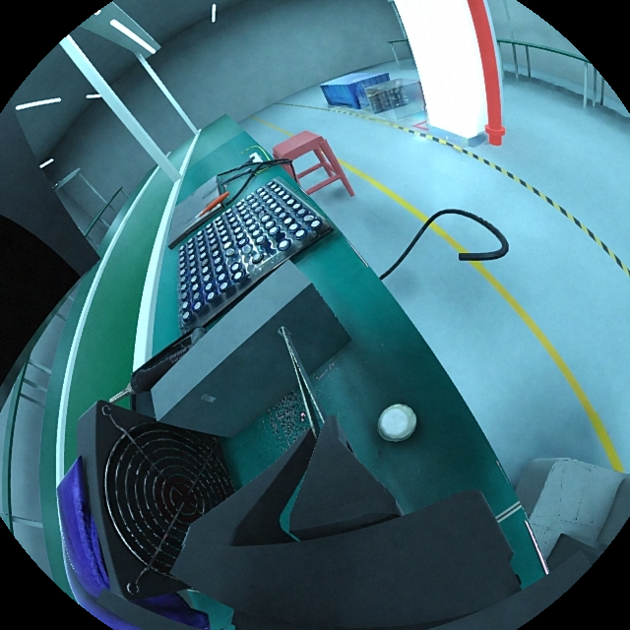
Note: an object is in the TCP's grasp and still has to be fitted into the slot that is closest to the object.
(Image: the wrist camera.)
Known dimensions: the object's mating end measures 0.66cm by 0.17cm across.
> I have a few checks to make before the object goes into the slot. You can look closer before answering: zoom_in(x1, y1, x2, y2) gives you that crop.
zoom_in(240, 280, 340, 380)
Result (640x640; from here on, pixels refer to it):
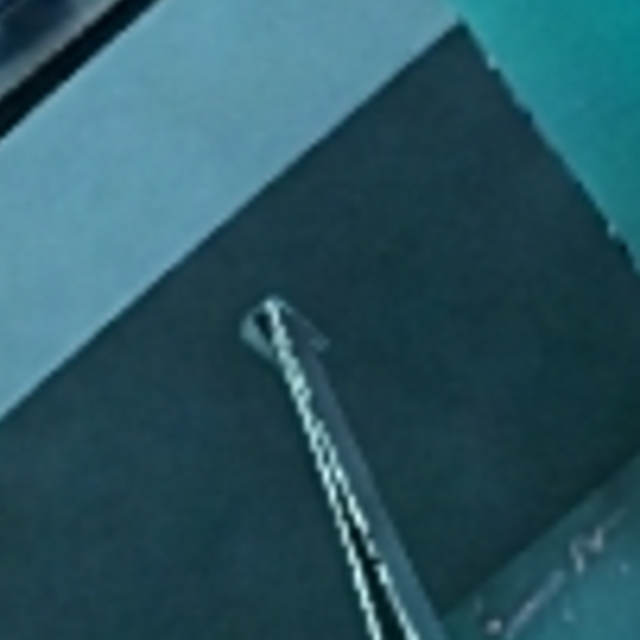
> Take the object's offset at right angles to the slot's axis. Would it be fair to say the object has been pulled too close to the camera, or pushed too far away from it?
pulled
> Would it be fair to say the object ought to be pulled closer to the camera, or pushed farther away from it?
pushed
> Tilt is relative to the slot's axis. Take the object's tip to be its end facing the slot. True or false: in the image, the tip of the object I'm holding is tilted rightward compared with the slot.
True
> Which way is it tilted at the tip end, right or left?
right
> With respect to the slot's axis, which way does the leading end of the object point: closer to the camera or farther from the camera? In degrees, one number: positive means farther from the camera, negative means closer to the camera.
-11
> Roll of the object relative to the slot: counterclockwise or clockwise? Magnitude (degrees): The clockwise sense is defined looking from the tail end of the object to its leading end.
Hard to tell from this view: probably between 26° clockwise and 7° counterclockwise. I'd look again from closer, or from another side.
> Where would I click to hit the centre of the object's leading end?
(281, 314)
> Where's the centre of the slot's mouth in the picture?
(281, 336)
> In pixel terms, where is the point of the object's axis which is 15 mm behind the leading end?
(338, 462)
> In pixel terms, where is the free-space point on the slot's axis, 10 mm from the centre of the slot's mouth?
(331, 406)
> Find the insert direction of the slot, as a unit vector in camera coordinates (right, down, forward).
[-0.52, -0.59, 0.62]
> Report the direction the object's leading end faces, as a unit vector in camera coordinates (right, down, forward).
[-0.36, -0.80, 0.47]
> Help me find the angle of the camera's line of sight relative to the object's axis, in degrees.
62
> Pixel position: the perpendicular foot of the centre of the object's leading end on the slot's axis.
(305, 369)
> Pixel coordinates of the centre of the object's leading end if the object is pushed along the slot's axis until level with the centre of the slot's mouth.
(257, 280)
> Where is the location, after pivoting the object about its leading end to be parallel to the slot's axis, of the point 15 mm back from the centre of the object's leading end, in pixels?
(364, 428)
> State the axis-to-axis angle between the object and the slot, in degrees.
17
